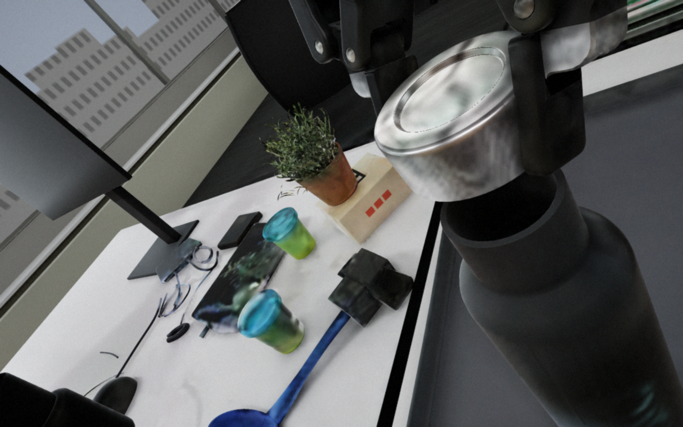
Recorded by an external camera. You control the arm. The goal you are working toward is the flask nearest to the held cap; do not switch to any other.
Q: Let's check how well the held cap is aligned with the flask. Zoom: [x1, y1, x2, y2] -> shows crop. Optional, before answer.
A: [353, 40, 683, 370]
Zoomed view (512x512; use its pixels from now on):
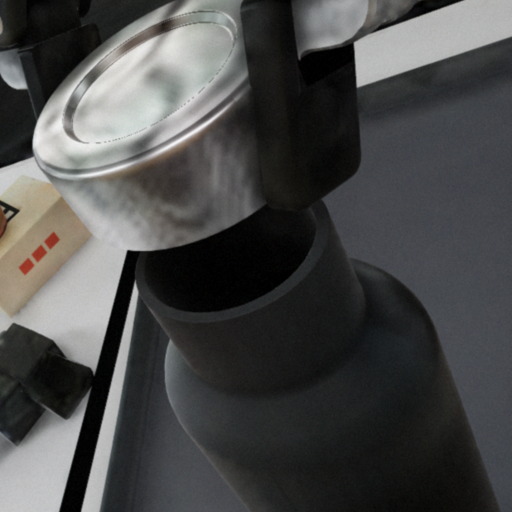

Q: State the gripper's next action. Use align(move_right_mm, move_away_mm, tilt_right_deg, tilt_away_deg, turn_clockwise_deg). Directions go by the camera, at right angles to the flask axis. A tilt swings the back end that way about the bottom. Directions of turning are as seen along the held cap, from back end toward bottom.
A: align(-3.3, 0.5, 2, 2, 0)

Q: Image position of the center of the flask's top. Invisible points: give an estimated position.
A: [223, 245]

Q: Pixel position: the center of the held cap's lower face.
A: [191, 155]

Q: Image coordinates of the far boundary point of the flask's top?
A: [196, 195]

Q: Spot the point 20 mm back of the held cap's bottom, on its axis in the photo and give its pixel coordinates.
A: [150, 88]

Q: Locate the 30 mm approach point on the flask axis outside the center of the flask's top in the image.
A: [173, 155]

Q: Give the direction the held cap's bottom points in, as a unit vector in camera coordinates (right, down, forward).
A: [0.60, 0.61, 0.52]

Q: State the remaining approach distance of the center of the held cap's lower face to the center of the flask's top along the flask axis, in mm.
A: 28.1 mm

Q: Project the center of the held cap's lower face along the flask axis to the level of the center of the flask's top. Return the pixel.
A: [237, 240]

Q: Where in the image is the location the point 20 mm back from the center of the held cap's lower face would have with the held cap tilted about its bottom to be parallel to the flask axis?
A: [152, 84]
